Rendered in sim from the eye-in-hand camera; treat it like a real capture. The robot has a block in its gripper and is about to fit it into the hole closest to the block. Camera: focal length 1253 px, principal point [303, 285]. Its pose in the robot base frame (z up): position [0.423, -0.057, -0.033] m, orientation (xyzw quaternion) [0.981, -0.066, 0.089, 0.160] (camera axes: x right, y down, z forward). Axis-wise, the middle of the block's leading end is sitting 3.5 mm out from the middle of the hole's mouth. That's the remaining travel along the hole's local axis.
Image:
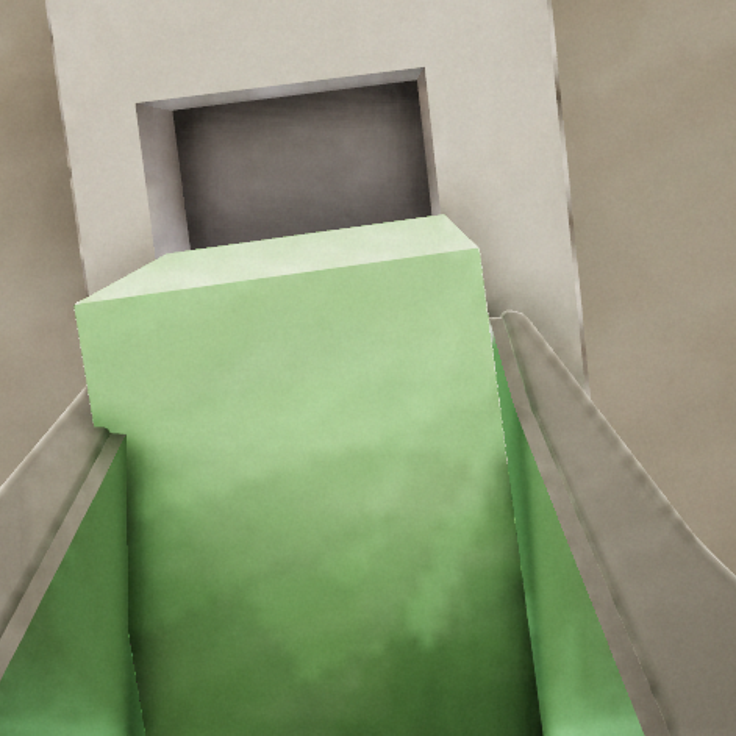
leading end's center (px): [334, 437]
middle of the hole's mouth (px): [304, 296]
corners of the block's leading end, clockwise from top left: [165, 253], [444, 214], [498, 618], [228, 650]
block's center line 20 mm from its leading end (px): [326, 498]
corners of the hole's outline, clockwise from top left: [134, 103], [424, 66], [470, 485], [189, 514]
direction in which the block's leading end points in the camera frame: [0.05, -0.11, 0.99]
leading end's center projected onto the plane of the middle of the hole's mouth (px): [335, 429]

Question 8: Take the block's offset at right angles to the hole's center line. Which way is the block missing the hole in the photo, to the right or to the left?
It's missing it to the right.

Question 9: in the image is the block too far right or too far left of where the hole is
too far right

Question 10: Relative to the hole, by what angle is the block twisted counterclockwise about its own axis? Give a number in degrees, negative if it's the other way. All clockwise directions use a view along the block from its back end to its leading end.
+1

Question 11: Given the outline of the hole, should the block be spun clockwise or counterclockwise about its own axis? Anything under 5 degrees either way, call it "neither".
neither

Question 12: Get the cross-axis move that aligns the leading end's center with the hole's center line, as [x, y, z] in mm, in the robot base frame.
[-1.1, 12.8, -3.3]

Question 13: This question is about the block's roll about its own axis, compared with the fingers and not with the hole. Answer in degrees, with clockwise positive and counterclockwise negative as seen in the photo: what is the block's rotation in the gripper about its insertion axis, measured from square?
-6°

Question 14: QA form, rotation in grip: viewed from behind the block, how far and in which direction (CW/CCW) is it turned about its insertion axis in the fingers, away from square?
6° CCW

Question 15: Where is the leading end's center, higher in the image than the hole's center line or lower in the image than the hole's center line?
lower

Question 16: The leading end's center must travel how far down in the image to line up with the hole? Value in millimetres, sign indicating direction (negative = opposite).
-12.9

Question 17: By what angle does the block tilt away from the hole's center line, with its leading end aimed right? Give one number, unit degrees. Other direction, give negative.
0

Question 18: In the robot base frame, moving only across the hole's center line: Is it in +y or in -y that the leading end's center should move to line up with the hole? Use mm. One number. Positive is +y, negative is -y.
+12.8

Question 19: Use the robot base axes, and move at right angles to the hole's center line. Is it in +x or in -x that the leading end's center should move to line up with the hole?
-x

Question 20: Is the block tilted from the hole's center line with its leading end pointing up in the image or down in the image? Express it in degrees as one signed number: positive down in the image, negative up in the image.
0

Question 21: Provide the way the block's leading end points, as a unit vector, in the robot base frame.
[0.22, -0.22, -0.95]
